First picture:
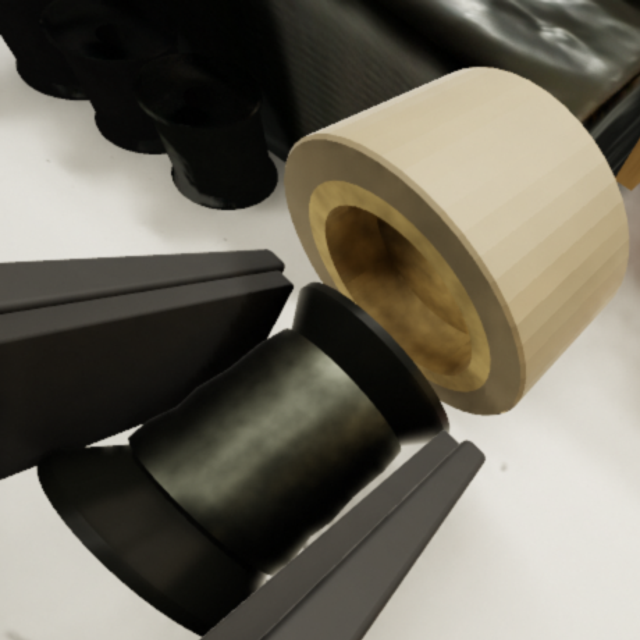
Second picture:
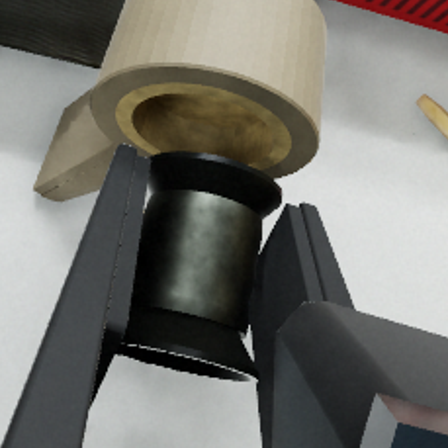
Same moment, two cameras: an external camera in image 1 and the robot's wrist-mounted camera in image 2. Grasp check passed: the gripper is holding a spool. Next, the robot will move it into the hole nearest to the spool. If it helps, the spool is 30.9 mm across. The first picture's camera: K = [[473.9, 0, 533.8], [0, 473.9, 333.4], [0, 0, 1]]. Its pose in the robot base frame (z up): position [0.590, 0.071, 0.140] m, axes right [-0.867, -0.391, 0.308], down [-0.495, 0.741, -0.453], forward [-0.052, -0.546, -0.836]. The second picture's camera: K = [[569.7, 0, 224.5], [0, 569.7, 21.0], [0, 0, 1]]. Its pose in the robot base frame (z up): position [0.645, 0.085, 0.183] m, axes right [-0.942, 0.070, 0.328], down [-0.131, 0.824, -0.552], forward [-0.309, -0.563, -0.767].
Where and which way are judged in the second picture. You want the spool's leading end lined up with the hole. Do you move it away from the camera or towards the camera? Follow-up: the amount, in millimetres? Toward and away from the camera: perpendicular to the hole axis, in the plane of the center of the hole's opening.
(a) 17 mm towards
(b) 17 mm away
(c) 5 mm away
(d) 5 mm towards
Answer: d

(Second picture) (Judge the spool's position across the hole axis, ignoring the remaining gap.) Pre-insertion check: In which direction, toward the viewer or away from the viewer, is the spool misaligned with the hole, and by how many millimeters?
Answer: Away from the viewer, 5 mm

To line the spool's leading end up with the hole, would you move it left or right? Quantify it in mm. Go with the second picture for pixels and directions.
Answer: 4 mm left

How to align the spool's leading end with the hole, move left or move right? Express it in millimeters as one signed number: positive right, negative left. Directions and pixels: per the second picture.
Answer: -4

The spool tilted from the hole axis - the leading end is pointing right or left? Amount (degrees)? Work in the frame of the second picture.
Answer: 1° right

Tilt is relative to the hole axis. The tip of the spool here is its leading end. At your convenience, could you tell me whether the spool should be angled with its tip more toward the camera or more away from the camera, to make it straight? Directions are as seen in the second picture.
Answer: Away
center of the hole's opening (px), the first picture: [395, 298]
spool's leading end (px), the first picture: [376, 365]
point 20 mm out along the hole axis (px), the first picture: [284, 380]
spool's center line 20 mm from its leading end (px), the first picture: [259, 462]
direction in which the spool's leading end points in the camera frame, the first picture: [0.61, -0.61, 0.50]
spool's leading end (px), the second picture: [211, 183]
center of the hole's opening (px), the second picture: [202, 133]
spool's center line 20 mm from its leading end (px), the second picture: [190, 281]
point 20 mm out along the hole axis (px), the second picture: [182, 223]
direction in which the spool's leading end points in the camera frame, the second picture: [0.19, -0.79, 0.59]
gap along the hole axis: 9 mm
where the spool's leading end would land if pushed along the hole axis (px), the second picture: [218, 147]
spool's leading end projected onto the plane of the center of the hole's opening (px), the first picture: [417, 332]
